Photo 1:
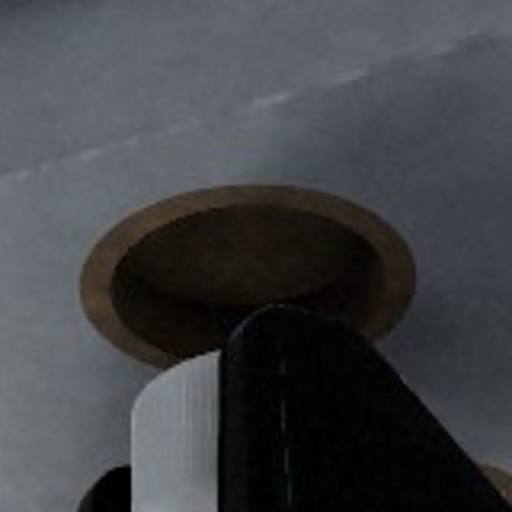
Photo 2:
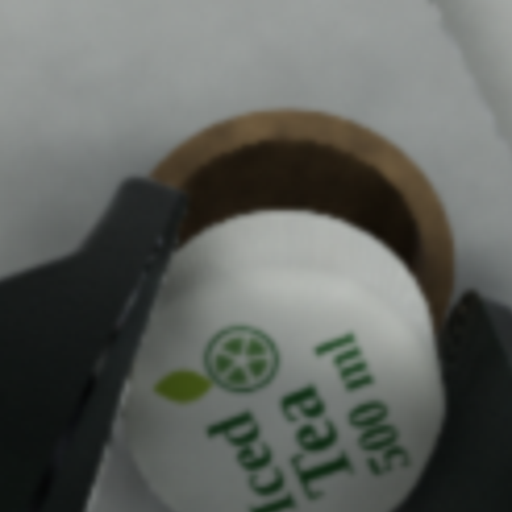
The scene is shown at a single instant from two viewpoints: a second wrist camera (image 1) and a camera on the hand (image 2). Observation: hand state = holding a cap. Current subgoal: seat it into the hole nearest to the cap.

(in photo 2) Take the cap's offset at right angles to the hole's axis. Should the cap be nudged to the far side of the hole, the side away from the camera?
No
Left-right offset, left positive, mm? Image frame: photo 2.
0.7 mm
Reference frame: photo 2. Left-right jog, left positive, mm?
-0.7 mm
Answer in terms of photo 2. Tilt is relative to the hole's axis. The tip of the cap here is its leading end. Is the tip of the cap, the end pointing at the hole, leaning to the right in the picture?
Yes
